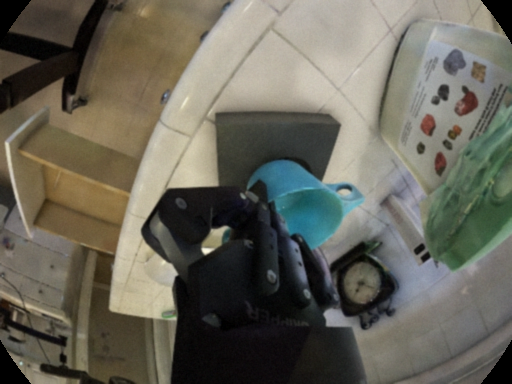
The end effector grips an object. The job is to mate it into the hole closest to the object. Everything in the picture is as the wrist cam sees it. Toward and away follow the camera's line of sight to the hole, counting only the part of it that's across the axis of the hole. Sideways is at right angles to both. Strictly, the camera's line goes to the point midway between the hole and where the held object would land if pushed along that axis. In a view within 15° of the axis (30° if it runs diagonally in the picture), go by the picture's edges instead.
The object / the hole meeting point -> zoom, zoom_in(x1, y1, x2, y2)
zoom_in(180, 80, 360, 260)
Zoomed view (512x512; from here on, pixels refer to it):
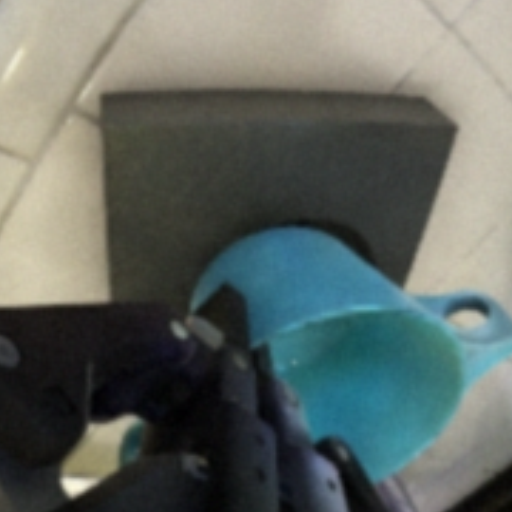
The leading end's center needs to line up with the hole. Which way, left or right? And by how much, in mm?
7.3 mm right
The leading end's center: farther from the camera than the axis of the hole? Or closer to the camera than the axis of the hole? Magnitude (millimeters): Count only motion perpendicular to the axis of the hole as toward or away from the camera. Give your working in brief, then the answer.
Leading end at x=276, y=297, hole at x=293, y=293
Gap along the axis ≈ 14.4 mm
Pushed straight in, it lands at x=265, y=274
Its miss has a component of 29.0 px closer to the camera
Scale that way ≈ 1.68 px/mm
Offset = 29.0 / 1.68 = 17.3 mm
Final answer: 17.3 mm closer
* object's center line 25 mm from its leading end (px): x=294, y=341
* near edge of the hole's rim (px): x=265, y=229
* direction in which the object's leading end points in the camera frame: [-0.19, -0.65, 0.73]
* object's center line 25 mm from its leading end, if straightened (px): x=295, y=343
